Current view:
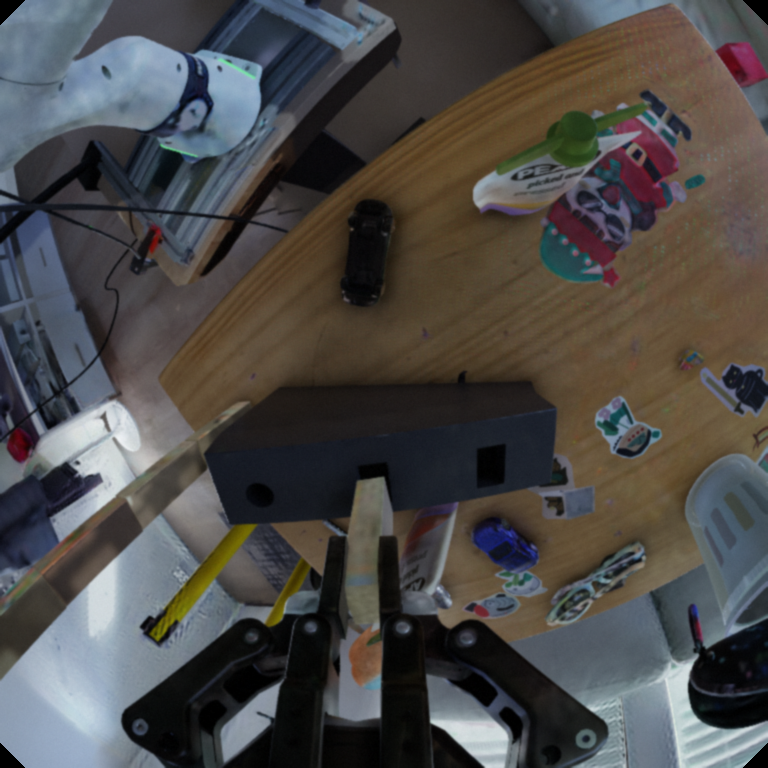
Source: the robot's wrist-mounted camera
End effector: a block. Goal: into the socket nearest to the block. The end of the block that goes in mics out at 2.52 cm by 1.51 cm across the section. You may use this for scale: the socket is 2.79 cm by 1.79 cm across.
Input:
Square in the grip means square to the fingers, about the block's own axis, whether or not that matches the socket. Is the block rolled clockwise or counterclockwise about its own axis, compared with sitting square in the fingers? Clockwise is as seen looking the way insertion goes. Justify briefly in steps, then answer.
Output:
Across its leading end, its midline runs from x=361, y=499 to x=388, y=495
Square in the fingers, that would run from x=361, y=497 to x=389, y=497
So it's rolled about 10° counterclockwise
Answer: Counterclockwise

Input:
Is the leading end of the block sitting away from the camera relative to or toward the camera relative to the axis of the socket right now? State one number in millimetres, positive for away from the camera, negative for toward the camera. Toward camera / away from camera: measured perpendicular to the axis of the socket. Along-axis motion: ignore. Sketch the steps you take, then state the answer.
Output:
Leading end at x=375, y=497, socket at x=374, y=484
Gap along the axis ≈ 12.6 mm
Pushed straight in, it lands at x=374, y=484
Its miss has a component of 0.1 px away from the camera
Scale that way ≈ 1.44 px/mm
Offset = 0.1 / 1.44 = 0.1 mm
Answer: 0.1

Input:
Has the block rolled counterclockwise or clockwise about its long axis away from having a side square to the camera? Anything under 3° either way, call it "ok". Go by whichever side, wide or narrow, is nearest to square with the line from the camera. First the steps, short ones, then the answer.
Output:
Across its leading end, its midline runs from x=361, y=499 to x=388, y=495
Square to the camera, that would run from x=361, y=495 to x=389, y=498
So it's rolled about 17° counterclockwise
Answer: Counterclockwise

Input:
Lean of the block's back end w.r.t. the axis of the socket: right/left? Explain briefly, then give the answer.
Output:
Leading end at x=375, y=497
50 mm back along its center line: x=369, y=561
If it were straight, that would be at x=379, y=561
The difference has a component of 10.4 px left
At about 2.33 px/mm, that's 10.4 / 2.33 = 4.5 mm
Its back end leans asin(4.5 / 50) = 5° that way, so its leading end points right
Answer: Left

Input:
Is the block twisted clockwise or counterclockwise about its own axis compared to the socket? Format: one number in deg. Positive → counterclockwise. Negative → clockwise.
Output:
5

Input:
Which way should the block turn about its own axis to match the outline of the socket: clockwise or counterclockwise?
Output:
Clockwise

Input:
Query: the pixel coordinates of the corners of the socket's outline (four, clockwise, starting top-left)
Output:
x=355, y=465, x=387, y=462, x=392, y=502, x=362, y=505

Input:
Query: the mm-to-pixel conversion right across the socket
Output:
1.7

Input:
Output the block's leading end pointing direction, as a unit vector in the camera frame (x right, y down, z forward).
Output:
[0.03, -0.29, 0.96]
